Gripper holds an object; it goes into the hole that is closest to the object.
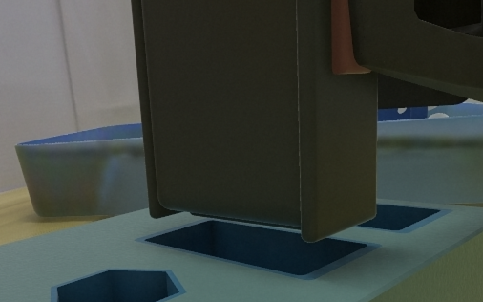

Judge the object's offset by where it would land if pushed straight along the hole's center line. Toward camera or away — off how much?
1.7 mm toward the camera.
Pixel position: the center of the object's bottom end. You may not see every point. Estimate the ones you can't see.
(254, 223)
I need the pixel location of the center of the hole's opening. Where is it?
(247, 242)
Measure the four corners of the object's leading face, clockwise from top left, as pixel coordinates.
(149, 222), (215, 205), (376, 223), (313, 249)
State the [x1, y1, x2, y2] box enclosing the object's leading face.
[149, 205, 376, 249]
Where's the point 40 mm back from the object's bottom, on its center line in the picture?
(247, 47)
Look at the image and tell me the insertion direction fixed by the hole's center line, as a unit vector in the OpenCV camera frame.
[0.08, 0.97, 0.24]
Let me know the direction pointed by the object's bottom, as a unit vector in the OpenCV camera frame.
[0.08, 0.97, 0.23]
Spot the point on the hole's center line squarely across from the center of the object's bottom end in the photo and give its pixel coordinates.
(246, 221)
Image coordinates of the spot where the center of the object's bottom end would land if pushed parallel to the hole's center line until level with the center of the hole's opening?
(255, 243)
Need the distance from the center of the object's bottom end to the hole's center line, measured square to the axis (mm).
2.6 mm
